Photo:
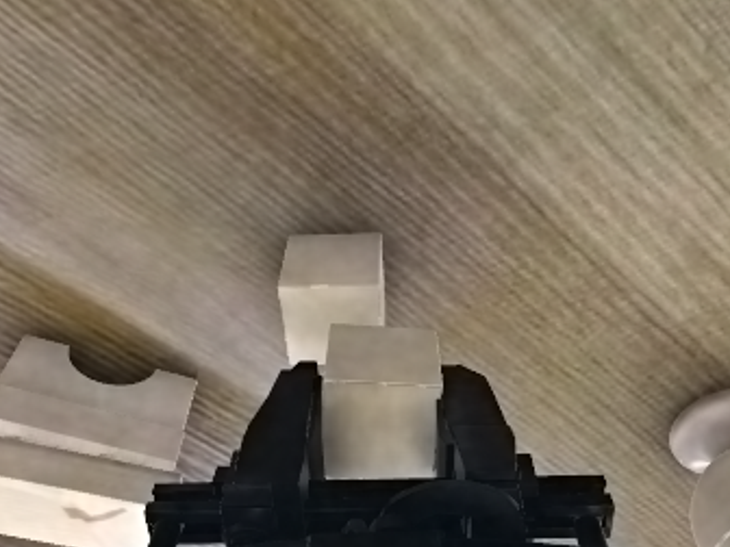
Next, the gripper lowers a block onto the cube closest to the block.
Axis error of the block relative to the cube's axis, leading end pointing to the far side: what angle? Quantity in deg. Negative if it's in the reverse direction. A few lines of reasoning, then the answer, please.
If it were straight, the block would be seen about 40° from end-on
It's seen about 31° from end-on
Its tail end leans 40 - 31 = 9° to the near side, so its leading end points to the far side
Final answer: 9

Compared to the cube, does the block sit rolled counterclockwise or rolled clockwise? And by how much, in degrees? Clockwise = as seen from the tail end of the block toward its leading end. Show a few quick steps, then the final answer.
Across its leading end, its midline runs from (328, 367) to (431, 373)
Matched to the cube, that would run from (328, 372) to (431, 368)
So it's rolled about 6° clockwise
Final answer: Clockwise, 6°

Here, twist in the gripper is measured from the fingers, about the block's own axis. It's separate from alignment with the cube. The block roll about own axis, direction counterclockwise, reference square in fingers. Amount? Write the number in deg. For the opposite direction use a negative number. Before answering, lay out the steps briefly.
Across its leading end, its midline runs from (328, 367) to (431, 373)
Square in the fingers, that would run from (328, 372) to (431, 369)
So it's rolled about 5° clockwise
Final answer: -5

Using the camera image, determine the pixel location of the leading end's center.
(380, 370)

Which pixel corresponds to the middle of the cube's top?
(332, 327)

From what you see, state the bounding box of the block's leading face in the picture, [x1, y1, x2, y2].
[327, 321, 436, 416]

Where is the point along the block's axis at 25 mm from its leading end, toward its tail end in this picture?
(379, 421)

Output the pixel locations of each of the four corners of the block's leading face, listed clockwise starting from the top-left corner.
(329, 321), (436, 327), (427, 416), (327, 411)

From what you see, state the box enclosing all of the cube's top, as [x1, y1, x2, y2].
[276, 283, 384, 367]

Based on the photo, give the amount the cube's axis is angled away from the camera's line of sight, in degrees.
37°

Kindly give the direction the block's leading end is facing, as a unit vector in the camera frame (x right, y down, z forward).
[0.02, -0.48, 0.88]

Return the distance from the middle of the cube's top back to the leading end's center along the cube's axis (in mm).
19.8 mm

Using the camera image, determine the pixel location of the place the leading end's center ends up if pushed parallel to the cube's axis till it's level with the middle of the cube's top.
(380, 328)

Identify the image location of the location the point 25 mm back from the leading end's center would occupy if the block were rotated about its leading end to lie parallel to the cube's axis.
(378, 433)
